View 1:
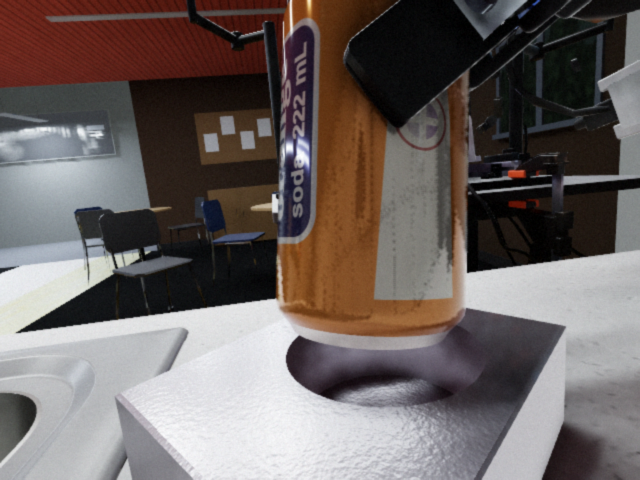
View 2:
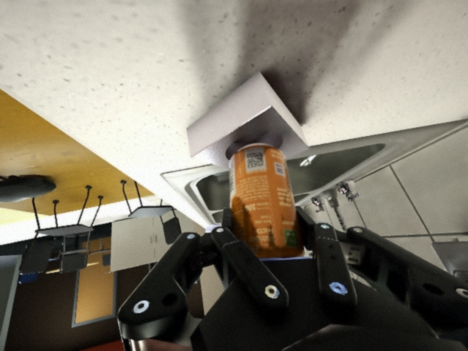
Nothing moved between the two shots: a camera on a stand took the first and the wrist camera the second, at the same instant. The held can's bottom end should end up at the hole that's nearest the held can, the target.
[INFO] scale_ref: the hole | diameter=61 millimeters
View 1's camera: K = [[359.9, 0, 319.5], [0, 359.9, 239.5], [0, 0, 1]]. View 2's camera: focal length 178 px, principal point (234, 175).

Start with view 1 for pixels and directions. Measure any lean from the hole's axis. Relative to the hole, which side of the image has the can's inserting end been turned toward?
Left
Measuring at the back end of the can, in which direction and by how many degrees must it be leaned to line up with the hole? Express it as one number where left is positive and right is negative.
+5°
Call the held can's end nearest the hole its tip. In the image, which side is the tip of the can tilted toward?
Left
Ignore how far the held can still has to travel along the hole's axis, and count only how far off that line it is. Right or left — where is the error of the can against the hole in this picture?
Left
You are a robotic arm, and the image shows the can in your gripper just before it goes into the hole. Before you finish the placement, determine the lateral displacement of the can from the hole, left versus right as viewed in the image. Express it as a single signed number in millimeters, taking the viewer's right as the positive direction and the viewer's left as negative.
-4 mm
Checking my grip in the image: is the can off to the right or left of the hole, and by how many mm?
Left, 4 mm
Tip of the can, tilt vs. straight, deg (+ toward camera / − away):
12°
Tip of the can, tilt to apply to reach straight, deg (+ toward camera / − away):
-12°
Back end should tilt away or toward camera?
toward
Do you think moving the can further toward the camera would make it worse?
Yes
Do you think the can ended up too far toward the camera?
Yes
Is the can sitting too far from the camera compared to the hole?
No
